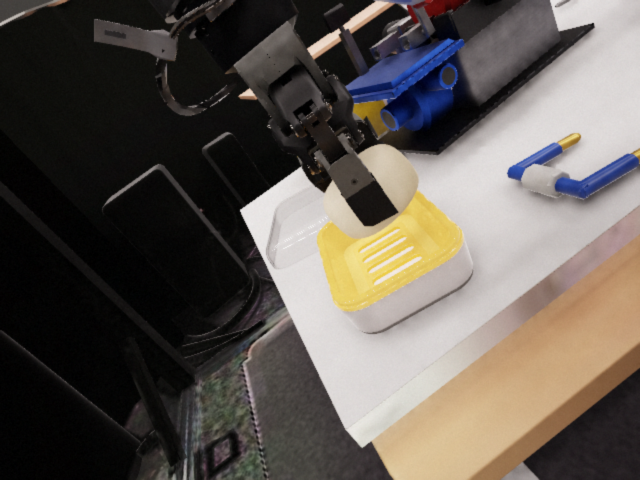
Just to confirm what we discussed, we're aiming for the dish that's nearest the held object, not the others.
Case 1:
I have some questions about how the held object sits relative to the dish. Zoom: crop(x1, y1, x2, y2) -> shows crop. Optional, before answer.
crop(220, 80, 570, 430)
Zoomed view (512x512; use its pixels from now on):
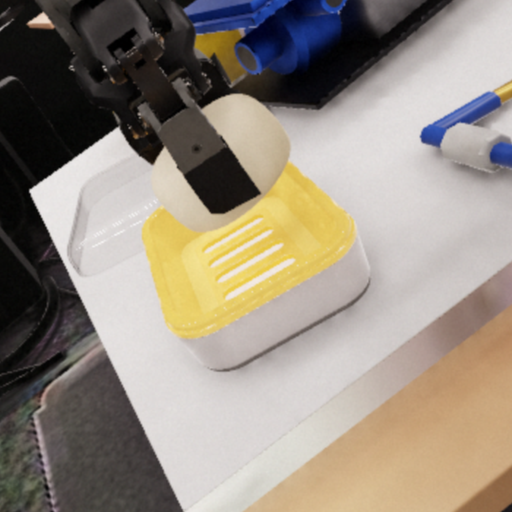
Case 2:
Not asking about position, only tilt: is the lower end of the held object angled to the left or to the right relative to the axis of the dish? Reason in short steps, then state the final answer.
Lower end at (238, 183)
10 mm back along its center line: (225, 170)
If it were straight, that would be at (229, 167)
The difference has a component of 4.6 px to the left
At about 2.09 px/mm, that's 4.6 / 2.09 = 2.2 mm
Its top leans asin(2.2 / 10) = 13° that way, so its lower end points to the right
Final answer: Right
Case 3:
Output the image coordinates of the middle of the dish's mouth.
(226, 223)
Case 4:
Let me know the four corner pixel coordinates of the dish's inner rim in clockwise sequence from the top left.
(144, 218), (261, 146), (349, 229), (178, 328)
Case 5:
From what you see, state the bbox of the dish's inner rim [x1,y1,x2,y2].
[144, 146, 349, 328]
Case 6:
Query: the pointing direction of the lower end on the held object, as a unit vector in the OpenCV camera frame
[0.69, 0.62, 0.37]
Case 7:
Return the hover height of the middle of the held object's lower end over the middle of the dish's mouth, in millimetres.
16.3 mm
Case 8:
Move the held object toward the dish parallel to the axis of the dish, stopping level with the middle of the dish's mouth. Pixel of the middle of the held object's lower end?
(252, 209)
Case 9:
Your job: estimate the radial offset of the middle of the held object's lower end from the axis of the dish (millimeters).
14.8 mm
